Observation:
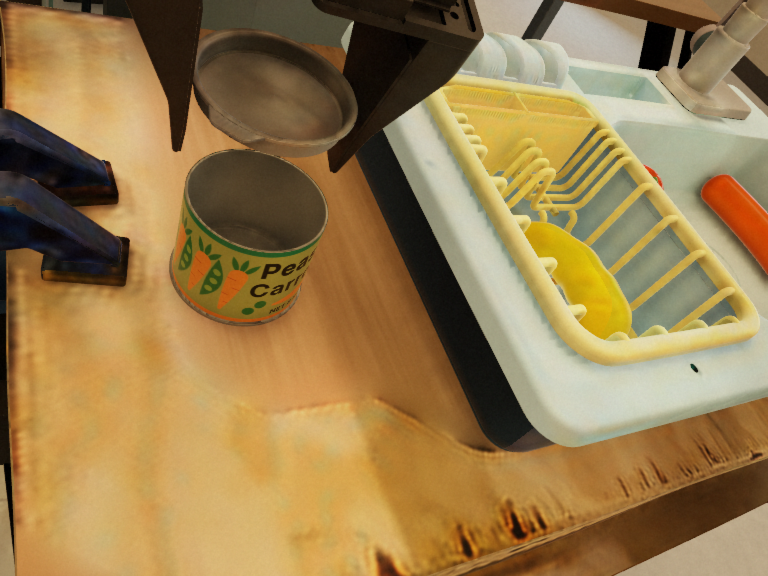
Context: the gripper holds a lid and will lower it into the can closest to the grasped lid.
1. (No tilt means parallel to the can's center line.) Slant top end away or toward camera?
away

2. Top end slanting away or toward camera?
toward

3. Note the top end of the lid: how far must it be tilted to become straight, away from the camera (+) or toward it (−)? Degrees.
2.4°

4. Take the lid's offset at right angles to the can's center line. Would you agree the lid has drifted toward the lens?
No

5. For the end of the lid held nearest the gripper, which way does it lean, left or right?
right

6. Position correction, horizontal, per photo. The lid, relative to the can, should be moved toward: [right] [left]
Right
